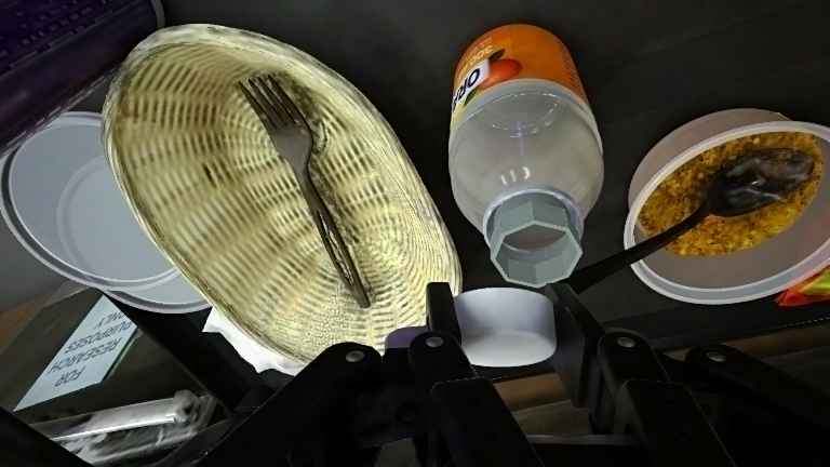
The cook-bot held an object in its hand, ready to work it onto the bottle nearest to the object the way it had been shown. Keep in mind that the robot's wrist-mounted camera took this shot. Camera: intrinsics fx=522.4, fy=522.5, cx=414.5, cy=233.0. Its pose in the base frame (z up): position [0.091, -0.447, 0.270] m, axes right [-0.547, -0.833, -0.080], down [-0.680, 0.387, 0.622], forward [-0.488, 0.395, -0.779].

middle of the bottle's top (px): (536, 256)
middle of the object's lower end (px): (498, 309)
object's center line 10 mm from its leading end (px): (499, 339)
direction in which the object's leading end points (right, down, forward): [0.05, -0.87, 0.50]
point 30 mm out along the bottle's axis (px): (547, 327)
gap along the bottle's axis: 12.9 mm
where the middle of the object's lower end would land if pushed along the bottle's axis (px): (496, 280)
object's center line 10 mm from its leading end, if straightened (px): (500, 333)
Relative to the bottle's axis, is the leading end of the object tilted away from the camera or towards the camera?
towards
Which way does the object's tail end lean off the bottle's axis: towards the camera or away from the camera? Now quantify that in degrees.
21 degrees away
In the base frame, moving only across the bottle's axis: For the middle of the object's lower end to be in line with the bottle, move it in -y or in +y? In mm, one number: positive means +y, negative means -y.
-16.0
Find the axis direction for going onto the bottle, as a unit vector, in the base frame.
[0.00, 0.00, -1.00]
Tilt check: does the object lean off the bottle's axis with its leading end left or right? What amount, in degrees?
3 degrees right
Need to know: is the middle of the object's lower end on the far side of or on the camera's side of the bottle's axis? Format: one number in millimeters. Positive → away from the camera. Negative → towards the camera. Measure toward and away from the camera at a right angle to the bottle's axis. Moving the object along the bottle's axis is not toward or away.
9.2
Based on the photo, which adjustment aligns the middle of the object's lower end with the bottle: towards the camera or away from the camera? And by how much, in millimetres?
9.2 mm towards
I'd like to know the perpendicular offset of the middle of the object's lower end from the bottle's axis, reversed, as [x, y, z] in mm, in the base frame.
[3.5, -16.0, 0.0]
